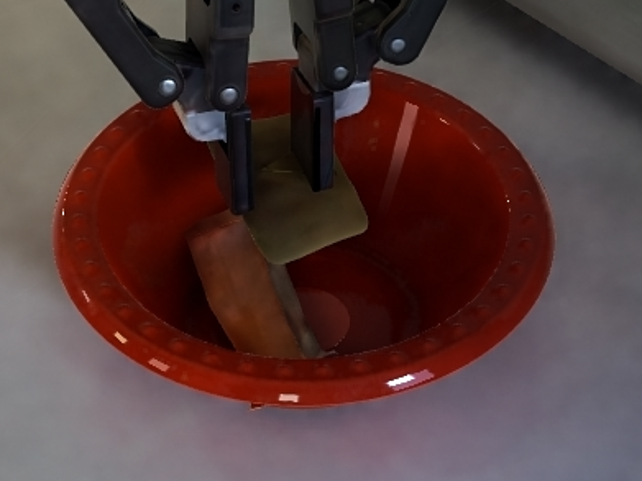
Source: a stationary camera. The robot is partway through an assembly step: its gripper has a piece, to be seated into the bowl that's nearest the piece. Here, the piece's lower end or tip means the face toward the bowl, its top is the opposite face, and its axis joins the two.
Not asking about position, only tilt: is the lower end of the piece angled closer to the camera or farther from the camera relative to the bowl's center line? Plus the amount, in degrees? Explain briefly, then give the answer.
Lower end at [287, 187]
10 mm back along its center line: [287, 162]
If it were straight, that would be at [287, 162]
The difference has a component of 0.4 px farther from the camera
At about 2.17 px/mm, that's 0.4 / 2.17 = 0.2 mm
Its top leans asin(0.2 / 10) = 1° that way, so its lower end points closer to the camera
=> 1 degree closer
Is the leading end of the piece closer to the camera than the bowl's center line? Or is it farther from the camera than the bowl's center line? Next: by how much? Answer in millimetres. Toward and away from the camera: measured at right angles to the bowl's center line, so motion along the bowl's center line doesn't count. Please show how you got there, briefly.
Lower end at [287, 187], bowl at [303, 210]
Gap along the axis ≈ 1.0 mm
Pushed straight in, it lands at [287, 190]
Its miss has a component of 20.2 px farther from the camera
Scale that way ≈ 2.2 px/mm
Offset = 20.2 / 2.2 = 9.2 mm
=> 9.2 mm farther
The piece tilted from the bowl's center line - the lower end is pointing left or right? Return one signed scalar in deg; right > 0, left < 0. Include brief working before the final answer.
Lower end at [287, 187]
10 mm back along its center line: [287, 162]
If it were straight, that would be at [287, 162]
The difference has a component of 0.6 px left
At about 3.33 px/mm, that's 0.6 / 3.33 = 0.2 mm
Its top leans asin(0.2 / 10) = 1° that way, so its lower end points right
=> 1
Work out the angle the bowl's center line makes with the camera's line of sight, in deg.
48
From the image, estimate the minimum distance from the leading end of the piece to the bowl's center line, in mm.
10.3
